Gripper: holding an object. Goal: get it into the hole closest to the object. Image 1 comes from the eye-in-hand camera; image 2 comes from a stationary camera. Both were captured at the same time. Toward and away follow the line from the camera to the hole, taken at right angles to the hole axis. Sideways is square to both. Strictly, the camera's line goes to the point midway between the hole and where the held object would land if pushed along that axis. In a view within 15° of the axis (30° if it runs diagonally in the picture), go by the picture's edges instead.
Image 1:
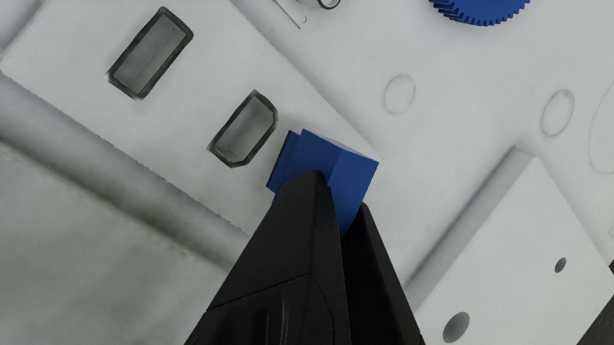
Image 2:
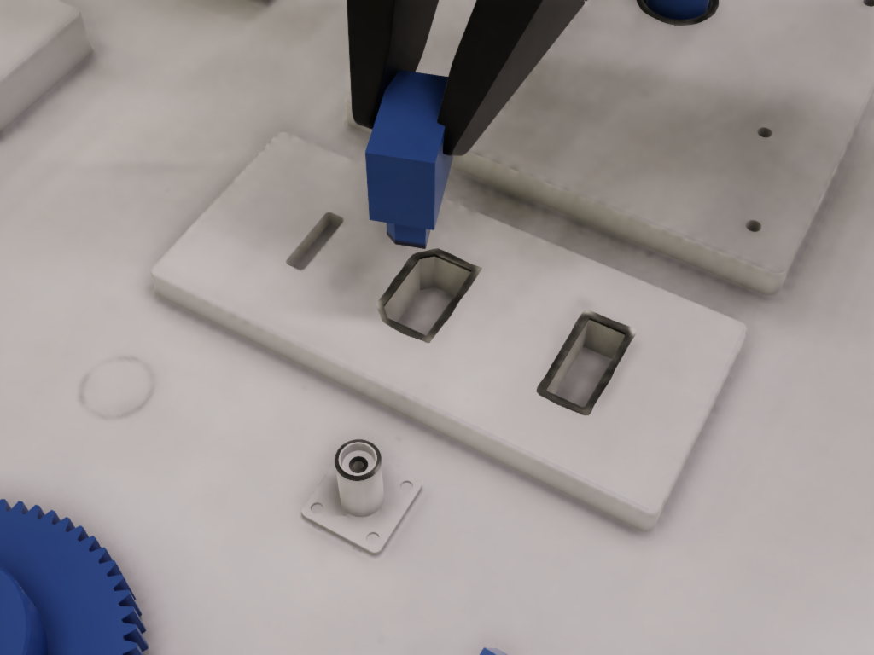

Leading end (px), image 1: (289, 161)
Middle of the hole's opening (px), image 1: (246, 132)
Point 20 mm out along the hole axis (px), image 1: (277, 153)
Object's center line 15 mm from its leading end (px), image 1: (318, 180)
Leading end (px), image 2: (414, 213)
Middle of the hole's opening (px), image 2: (425, 291)
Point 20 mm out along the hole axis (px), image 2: (425, 228)
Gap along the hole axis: 23.2 mm
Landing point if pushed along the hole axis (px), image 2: (415, 287)
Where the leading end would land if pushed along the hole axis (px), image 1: (252, 136)
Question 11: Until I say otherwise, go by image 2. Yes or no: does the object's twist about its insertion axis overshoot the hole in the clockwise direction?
No
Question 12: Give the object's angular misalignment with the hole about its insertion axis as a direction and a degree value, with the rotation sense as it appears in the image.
anticlockwise 18 deg
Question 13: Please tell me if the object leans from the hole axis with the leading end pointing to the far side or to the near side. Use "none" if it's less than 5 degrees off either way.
none
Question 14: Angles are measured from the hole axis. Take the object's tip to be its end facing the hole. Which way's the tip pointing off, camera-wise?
Away from the camera.
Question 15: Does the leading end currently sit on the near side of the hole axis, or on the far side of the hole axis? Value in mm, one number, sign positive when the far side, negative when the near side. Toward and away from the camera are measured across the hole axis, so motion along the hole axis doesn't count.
1.1
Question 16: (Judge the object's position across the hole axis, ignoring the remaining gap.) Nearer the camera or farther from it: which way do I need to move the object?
Nearer the camera.
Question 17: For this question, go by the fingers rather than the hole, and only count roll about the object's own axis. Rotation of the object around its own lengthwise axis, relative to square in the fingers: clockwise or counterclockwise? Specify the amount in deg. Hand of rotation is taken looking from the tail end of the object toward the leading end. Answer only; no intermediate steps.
14 degrees counterclockwise
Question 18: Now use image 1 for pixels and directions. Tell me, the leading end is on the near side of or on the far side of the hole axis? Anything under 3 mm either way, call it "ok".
ok
